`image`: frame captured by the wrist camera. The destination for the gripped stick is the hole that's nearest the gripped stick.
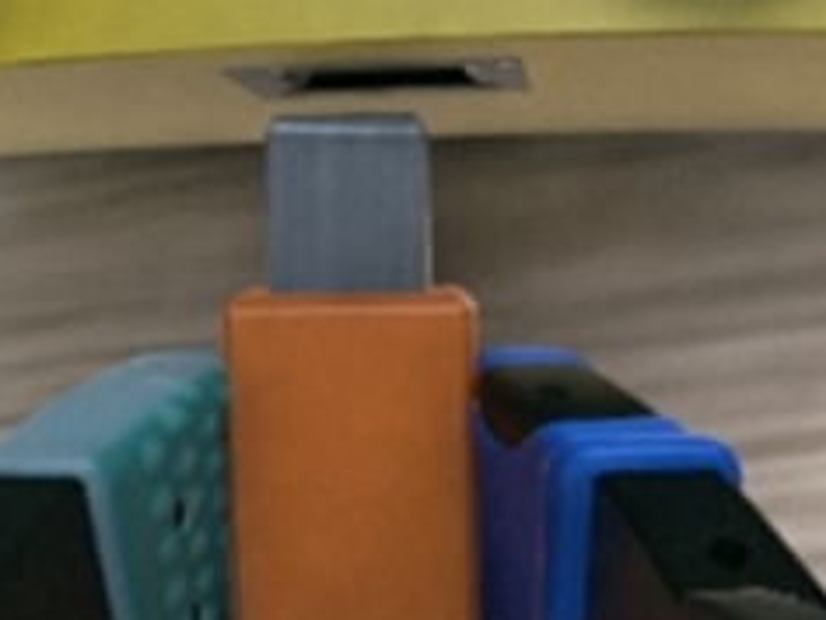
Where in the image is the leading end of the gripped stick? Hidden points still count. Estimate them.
(347, 114)
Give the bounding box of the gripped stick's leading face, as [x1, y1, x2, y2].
[263, 111, 427, 117]
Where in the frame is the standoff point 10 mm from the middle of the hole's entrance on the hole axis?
(381, 199)
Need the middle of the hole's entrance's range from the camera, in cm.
11.3 cm
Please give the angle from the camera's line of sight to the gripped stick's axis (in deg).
88°
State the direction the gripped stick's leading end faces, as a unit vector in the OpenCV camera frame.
[-0.01, -0.99, -0.14]
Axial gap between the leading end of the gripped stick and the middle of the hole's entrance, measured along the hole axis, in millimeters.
3.6 mm
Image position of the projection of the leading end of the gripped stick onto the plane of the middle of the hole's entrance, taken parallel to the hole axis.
(347, 70)
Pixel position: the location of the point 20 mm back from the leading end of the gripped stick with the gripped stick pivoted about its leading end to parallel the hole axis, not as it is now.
(348, 367)
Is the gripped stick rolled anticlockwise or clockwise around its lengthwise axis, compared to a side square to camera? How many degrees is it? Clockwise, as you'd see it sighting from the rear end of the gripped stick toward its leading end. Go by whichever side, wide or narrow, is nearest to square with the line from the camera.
anticlockwise, 6°
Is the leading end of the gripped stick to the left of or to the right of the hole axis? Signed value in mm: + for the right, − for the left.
-2.8
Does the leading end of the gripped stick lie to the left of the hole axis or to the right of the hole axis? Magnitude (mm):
left, 2.8 mm
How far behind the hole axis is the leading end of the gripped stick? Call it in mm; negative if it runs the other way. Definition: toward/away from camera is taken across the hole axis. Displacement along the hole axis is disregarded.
-3.8
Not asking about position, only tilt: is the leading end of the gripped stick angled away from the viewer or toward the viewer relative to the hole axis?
toward
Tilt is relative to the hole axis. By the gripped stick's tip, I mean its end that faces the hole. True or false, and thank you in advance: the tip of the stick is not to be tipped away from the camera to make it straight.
False
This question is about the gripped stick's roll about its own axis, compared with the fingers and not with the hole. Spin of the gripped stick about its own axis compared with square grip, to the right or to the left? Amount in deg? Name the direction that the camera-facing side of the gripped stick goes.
left, 2°
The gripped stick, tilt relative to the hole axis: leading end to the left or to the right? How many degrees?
left, 1°
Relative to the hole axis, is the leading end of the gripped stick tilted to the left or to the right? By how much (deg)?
left, 1°
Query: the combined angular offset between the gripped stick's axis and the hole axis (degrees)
7°
